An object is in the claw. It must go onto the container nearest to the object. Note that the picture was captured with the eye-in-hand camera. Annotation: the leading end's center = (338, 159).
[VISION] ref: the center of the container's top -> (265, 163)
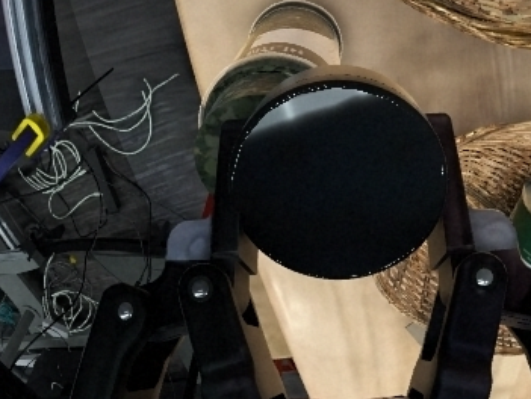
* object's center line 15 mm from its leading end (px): (337, 183)
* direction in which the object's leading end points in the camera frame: [0.01, -0.36, 0.93]
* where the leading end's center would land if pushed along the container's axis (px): (337, 148)
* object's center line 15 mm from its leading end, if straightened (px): (339, 193)
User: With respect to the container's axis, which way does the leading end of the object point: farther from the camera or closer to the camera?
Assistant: farther
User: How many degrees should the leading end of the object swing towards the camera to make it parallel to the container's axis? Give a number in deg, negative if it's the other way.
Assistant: 9
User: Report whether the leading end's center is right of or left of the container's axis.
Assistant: right
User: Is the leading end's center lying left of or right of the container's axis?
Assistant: right
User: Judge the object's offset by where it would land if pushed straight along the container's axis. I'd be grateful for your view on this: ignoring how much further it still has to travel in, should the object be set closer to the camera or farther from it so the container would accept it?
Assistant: farther
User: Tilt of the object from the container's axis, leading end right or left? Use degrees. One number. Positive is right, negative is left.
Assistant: 3
